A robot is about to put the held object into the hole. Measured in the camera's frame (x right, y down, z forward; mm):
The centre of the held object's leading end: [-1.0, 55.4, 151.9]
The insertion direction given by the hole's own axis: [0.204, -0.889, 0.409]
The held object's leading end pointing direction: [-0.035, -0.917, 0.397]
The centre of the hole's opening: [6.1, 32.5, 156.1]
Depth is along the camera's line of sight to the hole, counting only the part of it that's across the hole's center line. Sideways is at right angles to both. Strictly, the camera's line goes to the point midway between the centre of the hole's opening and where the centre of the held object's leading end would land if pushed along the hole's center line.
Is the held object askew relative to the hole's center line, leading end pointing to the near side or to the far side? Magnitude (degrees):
Near side, 1 degree
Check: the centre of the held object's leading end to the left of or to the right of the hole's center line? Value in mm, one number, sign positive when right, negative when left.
-2.3
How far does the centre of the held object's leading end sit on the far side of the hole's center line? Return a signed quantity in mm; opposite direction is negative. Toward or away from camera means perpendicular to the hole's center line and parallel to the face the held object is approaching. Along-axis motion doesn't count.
5.7
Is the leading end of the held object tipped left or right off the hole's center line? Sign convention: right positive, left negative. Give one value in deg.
-14
